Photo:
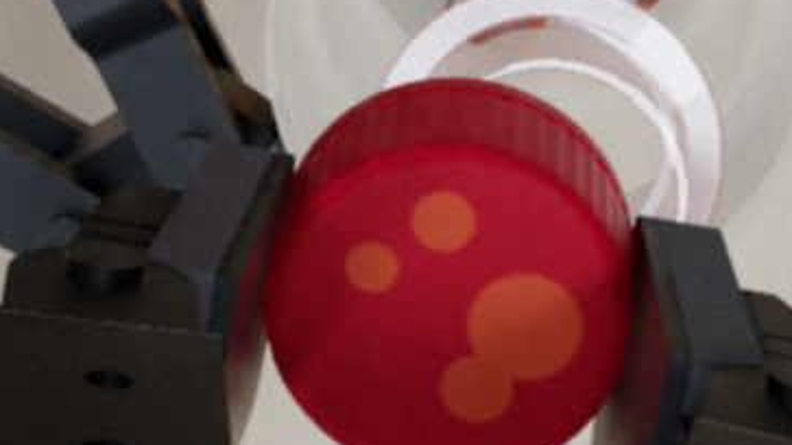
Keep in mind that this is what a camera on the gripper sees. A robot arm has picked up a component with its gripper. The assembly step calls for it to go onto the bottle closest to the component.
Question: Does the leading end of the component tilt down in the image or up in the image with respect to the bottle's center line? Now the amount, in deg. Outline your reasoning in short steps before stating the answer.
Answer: Leading end at (456, 243)
10 mm back along its center line: (448, 291)
If it were straight, that would be at (450, 276)
The difference has a component of 14.8 px down in the image
At about 12.14 px/mm, that's 14.8 / 12.14 = 1.2 mm
Its back end leans asin(1.2 / 10) = 7° that way, so its leading end points up in the image
So: 7 degrees up
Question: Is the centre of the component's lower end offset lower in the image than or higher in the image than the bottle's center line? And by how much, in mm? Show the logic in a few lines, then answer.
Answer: Leading end at (456, 243), bottle at (546, 197)
Gap along the axis ≈ 5.3 mm
Pushed straight on, it lands at (459, 226)
Its miss has a component of 29.6 px down in the image
Scale that way ≈ 11.34 px/mm
Offset = 29.6 / 11.34 = 2.6 mm
So: 2.6 mm lower
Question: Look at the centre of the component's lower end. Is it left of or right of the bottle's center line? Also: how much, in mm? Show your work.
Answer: Leading end at (456, 243), bottle at (546, 197)
Gap along the axis ≈ 5.3 mm
Pushed straight on, it lands at (459, 226)
Its miss has a component of 86.6 px left
Scale that way ≈ 11.7 px/mm
Offset = 86.6 / 11.7 = 7.4 mm
So: 7.4 mm left
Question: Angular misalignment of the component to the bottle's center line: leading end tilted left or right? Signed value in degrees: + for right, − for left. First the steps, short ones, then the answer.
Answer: Leading end at (456, 243)
10 mm back along its center line: (448, 291)
If it were straight, that would be at (450, 276)
The difference has a component of 1.8 px left
At about 12.6 px/mm, that's 1.8 / 12.6 = 0.1 mm
Its back end leans asin(0.1 / 10) = 1° that way, so its leading end points right
So: 1
